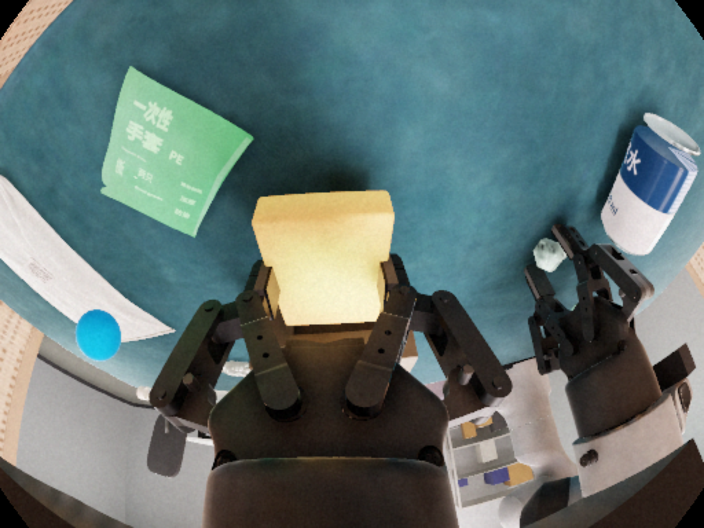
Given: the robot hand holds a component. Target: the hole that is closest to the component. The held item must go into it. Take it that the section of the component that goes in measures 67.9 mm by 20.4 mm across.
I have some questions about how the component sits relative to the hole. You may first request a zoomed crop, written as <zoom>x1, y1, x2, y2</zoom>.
<zoom>240, 190, 470, 420</zoom>
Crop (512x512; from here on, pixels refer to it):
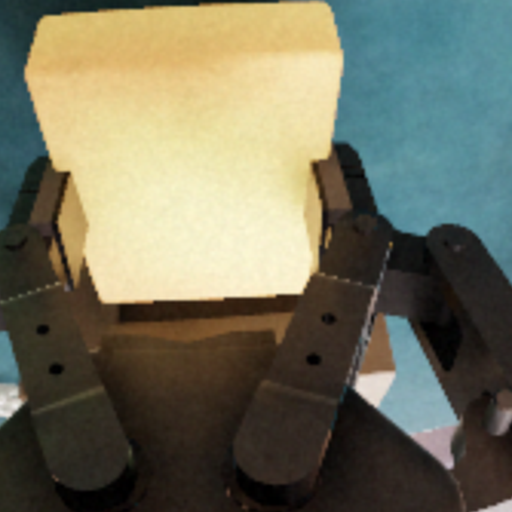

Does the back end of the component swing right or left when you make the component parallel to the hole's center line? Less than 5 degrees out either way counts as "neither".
neither

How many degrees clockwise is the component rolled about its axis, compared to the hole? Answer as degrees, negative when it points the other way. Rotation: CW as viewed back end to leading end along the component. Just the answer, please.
1

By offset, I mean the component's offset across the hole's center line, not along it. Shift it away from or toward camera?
Away

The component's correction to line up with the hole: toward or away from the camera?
Away
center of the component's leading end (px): (202, 273)
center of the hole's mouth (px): (203, 287)
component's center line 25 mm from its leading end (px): (197, 231)
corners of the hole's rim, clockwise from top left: (103, 263), (301, 250), (310, 310), (100, 324)
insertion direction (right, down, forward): [0.00, 0.64, 0.77]
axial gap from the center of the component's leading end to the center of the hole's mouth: 13.6 mm
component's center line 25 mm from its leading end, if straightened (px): (197, 232)
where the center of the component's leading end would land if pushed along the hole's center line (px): (205, 293)
